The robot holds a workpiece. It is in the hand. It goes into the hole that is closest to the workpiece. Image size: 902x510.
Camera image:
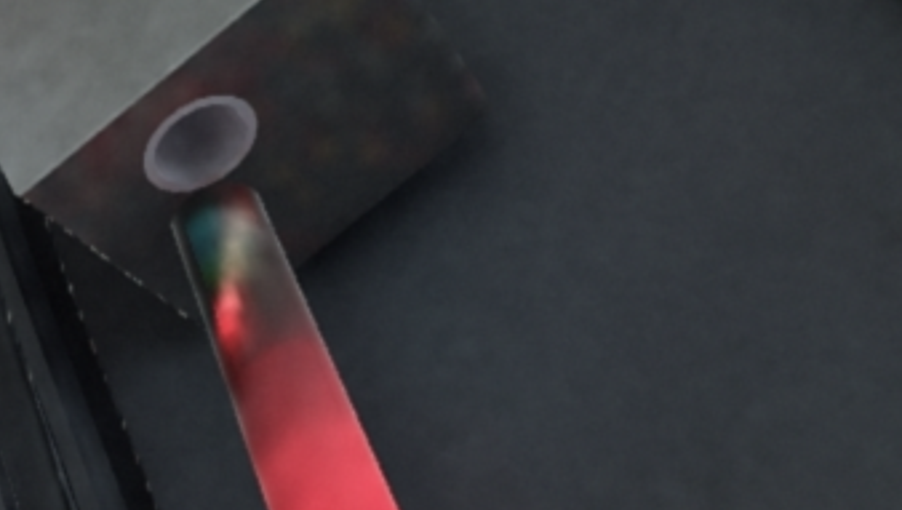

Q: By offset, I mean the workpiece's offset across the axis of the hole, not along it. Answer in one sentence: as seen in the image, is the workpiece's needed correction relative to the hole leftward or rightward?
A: Its needed correction is rightward.
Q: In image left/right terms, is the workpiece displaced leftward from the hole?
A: Yes
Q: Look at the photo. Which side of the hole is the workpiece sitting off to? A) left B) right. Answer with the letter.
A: A
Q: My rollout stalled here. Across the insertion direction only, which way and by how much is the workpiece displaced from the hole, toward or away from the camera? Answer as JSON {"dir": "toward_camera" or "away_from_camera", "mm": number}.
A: {"dir": "toward_camera", "mm": 1.7}
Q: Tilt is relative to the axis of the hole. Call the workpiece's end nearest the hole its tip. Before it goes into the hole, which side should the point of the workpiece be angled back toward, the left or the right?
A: It should be angled back toward the left.
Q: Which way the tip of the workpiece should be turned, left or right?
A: It should be turned to the left.
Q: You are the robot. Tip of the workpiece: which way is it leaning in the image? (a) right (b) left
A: a
